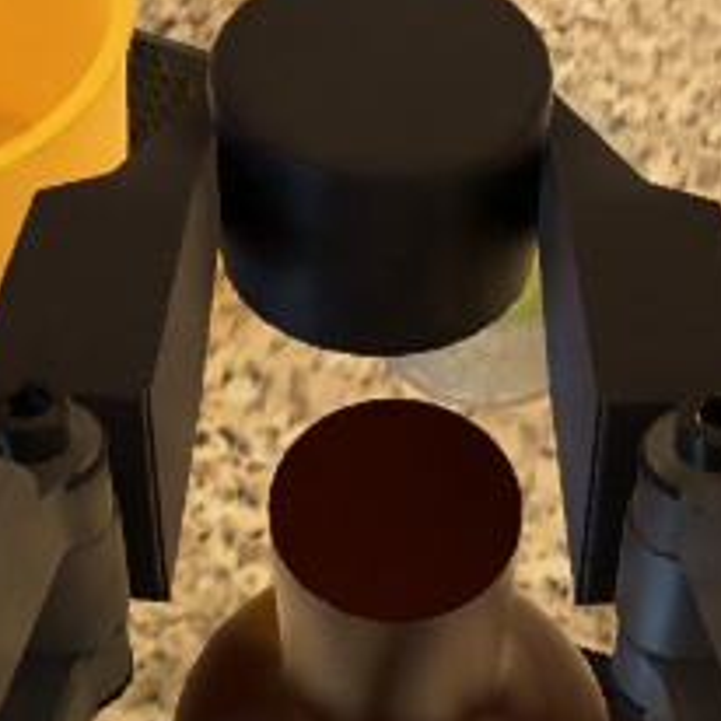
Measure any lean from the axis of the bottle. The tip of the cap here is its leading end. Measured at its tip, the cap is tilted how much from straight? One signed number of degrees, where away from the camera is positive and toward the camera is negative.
-12°
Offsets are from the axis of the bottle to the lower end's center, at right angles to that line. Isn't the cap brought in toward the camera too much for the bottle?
No
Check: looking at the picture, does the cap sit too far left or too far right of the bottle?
Too far left
